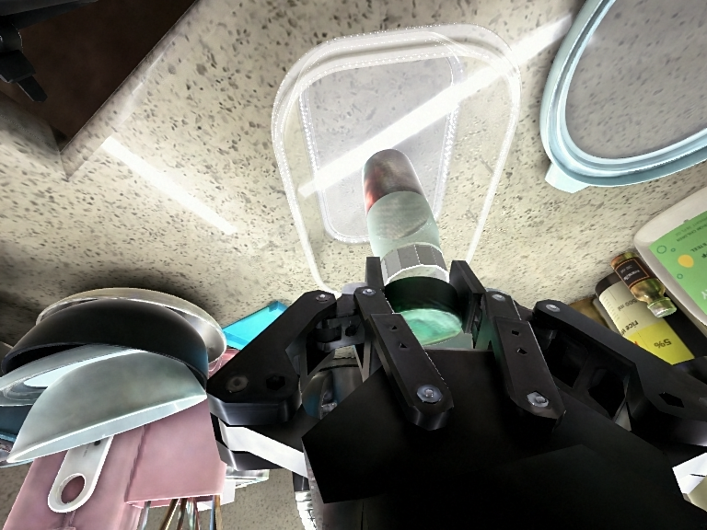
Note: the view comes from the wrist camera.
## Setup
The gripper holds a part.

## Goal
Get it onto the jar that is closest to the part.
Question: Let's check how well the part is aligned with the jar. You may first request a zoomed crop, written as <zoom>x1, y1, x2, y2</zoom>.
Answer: <zoom>320, 230, 470, 380</zoom>
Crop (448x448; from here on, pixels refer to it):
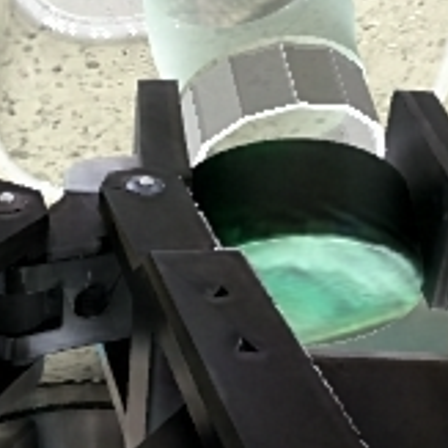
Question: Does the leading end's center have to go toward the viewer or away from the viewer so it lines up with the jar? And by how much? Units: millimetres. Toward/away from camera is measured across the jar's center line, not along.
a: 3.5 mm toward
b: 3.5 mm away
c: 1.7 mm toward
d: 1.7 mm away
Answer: b
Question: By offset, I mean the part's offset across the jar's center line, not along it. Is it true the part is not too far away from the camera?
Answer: Yes
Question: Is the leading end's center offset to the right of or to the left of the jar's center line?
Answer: Left
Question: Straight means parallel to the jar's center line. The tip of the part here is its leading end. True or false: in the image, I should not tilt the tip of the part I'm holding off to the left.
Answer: False
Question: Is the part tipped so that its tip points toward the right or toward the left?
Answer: Its tip points toward the right.
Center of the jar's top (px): [286, 165]
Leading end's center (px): [285, 206]
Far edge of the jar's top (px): [299, 213]
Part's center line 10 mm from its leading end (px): [290, 257]
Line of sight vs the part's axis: 58 degrees
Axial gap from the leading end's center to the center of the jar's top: 10.4 mm
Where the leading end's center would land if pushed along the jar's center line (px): [273, 157]
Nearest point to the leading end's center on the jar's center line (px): [300, 213]
